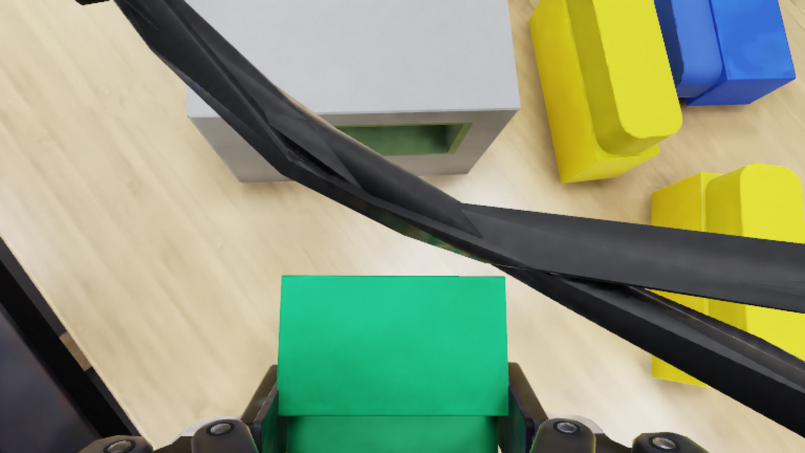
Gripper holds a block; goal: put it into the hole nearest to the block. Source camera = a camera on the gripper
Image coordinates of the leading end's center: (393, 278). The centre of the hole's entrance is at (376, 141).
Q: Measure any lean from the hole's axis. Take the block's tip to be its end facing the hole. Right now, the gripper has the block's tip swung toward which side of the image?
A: Right
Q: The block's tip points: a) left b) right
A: b
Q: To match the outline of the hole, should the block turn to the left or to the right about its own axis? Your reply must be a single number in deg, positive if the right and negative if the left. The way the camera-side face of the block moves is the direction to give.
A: 5
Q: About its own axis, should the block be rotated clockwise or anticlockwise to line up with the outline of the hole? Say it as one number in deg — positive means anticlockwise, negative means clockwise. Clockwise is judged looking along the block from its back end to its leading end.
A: -5
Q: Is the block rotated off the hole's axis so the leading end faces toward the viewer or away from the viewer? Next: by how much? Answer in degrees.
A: toward, 1 degree
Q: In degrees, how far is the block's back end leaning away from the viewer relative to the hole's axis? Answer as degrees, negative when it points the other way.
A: 1
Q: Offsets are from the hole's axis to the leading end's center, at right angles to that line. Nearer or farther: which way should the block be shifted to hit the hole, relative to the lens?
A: Farther
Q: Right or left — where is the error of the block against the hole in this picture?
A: Right
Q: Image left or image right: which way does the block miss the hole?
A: Image right
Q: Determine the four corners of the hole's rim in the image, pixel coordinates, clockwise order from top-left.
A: (290, 128), (463, 124), (447, 152), (299, 157)
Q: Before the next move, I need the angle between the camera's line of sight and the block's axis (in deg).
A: 87 degrees
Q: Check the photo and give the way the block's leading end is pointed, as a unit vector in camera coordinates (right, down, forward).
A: [0.00, -0.99, 0.17]
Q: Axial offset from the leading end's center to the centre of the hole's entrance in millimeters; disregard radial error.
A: 57 mm
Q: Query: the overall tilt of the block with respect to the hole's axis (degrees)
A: 4 degrees
